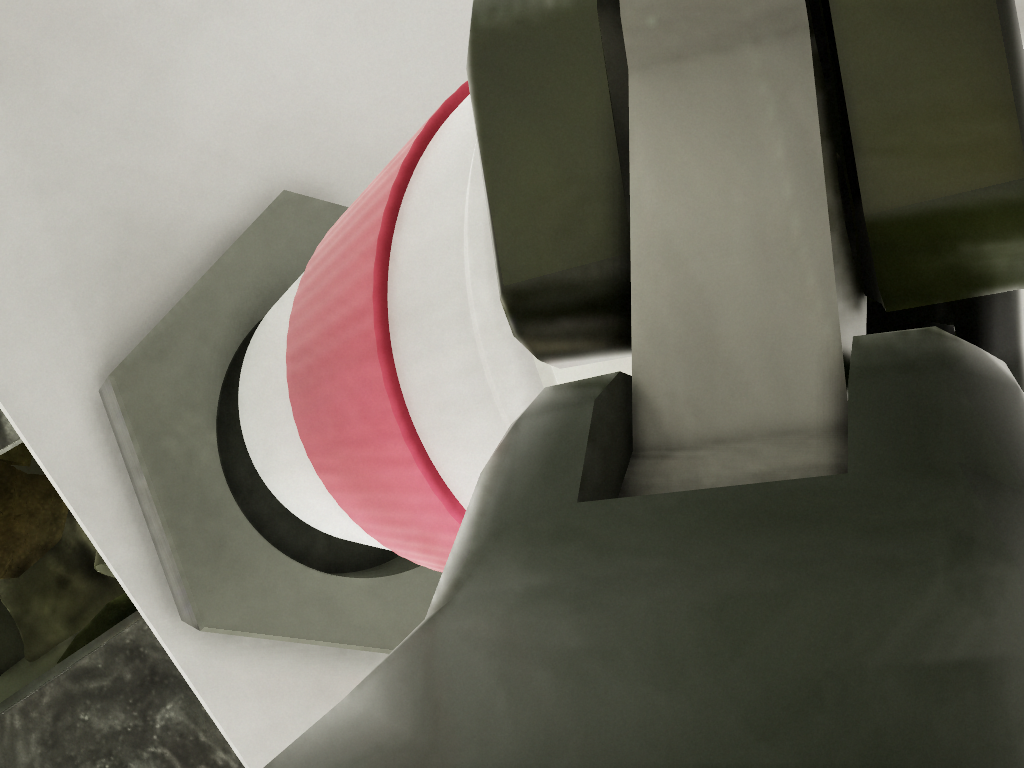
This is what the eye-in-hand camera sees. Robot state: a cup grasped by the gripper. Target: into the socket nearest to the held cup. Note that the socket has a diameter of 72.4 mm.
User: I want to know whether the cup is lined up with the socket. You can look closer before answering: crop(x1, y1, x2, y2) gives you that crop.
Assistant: crop(160, 10, 780, 630)
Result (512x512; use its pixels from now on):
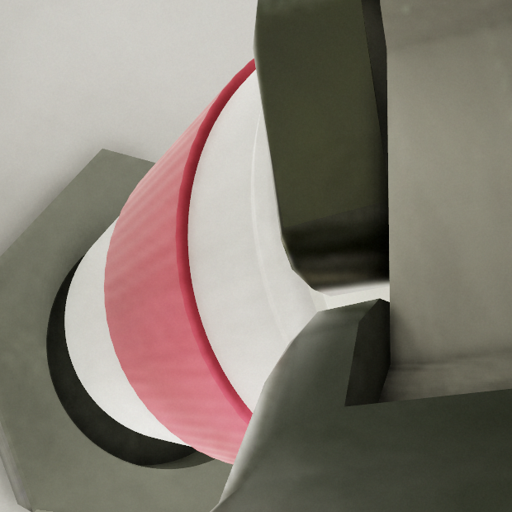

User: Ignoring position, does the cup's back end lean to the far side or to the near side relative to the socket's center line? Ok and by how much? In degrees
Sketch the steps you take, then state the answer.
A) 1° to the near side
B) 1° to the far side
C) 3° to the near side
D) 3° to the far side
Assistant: Leading end at (179, 323)
50 mm back along its center line: (248, 302)
If it were straight, that would be at (239, 304)
The difference has a component of 8.9 px to the far side
At about 3.8 px/mm, that's 8.9 / 3.8 = 2.3 mm
Its back end leans asin(2.3 / 50) = 3° that way, so its leading end points to the near side
Final answer: D

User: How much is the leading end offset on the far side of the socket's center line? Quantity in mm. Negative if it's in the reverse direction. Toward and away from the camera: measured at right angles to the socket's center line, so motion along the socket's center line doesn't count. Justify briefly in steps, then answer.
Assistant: Leading end at (179, 323), socket at (172, 344)
Gap along the axis ≈ 2.9 mm
Pushed straight in, it lands at (176, 324)
Its miss has a component of 10.0 px to the far side
Scale that way ≈ 3.27 px/mm
Offset = 10.0 / 3.27 = 3.1 mm
Final answer: 3.1

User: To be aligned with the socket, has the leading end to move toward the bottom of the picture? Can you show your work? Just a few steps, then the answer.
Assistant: Leading end at (179, 323), socket at (172, 344)
Gap along the axis ≈ 2.9 mm
Pushed straight in, it lands at (176, 324)
Its miss has a component of 17.2 px toward the top of the picture
Scale that way ≈ 3.4 px/mm
Offset = 17.2 / 3.4 = 5.1 mm
Final answer: Yes
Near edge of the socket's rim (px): (51, 380)
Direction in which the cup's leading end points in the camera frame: [-0.44, 0.12, 0.89]
